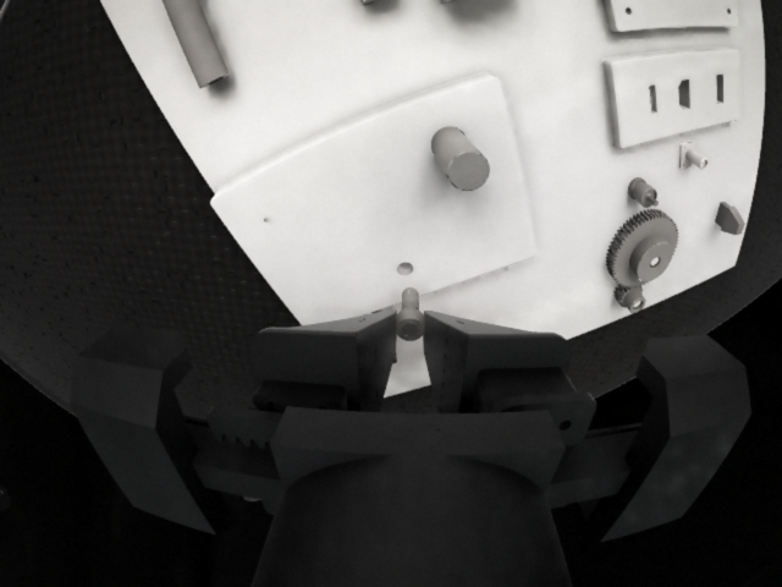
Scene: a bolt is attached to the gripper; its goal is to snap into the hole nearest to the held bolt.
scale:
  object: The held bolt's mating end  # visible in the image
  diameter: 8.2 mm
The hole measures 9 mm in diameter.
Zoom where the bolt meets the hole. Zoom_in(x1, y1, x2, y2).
zoom_in(340, 230, 470, 360)
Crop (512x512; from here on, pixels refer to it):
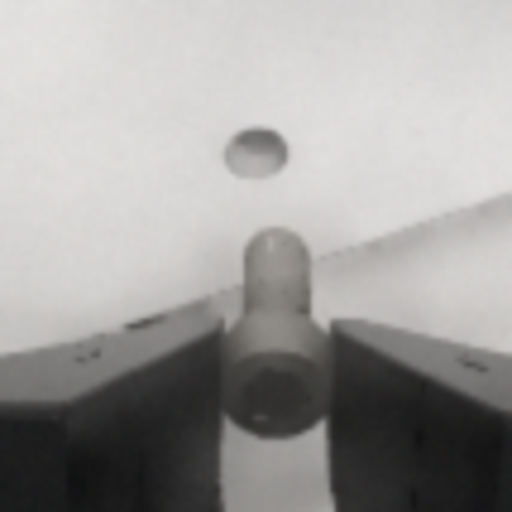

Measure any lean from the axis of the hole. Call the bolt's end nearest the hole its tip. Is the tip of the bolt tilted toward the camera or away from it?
away

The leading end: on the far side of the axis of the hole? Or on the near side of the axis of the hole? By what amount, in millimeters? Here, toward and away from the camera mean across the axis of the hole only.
1.8 mm to the near side

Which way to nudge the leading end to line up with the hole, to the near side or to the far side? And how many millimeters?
1.8 mm to the far side

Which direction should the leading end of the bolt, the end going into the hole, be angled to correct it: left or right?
left

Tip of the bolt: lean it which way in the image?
Left

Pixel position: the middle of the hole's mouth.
[256, 155]

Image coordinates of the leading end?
[277, 254]

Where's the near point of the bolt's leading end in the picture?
[273, 226]

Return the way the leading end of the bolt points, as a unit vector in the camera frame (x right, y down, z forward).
[0.05, -0.55, 0.84]

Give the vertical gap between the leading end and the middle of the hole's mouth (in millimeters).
23.3
